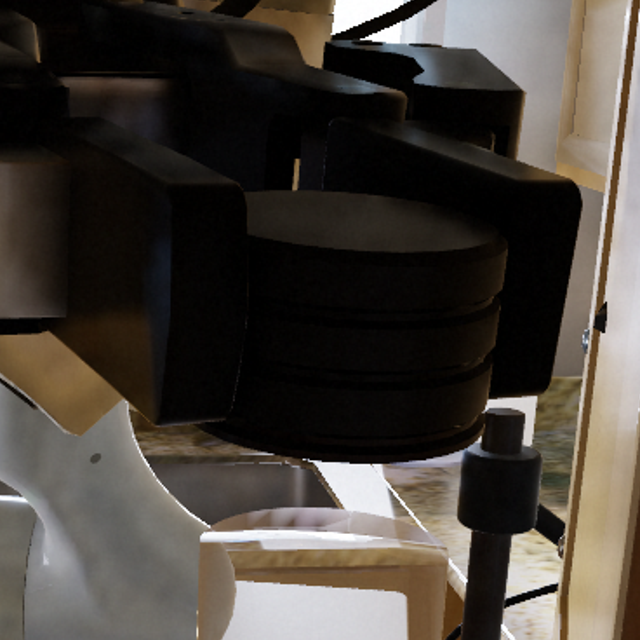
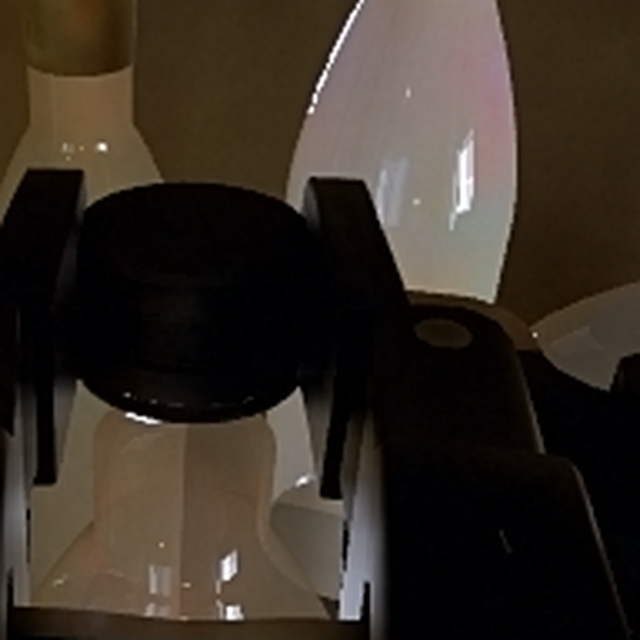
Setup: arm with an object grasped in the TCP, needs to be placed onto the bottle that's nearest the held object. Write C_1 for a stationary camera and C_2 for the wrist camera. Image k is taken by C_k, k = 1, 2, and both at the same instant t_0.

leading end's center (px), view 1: (330, 413)
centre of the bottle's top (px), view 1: (324, 546)
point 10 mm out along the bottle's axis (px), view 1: (330, 450)
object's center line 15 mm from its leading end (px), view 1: (344, 260)
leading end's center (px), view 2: (189, 358)
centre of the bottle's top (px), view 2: (184, 441)
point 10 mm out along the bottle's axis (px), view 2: (186, 382)
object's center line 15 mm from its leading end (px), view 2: (193, 253)
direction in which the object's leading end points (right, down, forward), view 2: [-0.03, 0.88, 0.47]
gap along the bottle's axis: 14 mm
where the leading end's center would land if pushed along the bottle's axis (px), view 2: (185, 442)
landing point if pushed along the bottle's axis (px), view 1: (322, 546)
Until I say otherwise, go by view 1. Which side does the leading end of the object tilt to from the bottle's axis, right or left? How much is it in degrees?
left, 2 deg
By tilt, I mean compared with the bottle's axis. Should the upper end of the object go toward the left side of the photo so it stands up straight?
Yes
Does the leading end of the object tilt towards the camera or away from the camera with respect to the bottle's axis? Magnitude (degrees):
away, 3 deg
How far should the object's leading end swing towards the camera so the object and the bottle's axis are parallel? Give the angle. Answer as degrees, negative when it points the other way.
3
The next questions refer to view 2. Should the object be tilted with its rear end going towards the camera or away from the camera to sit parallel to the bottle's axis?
towards
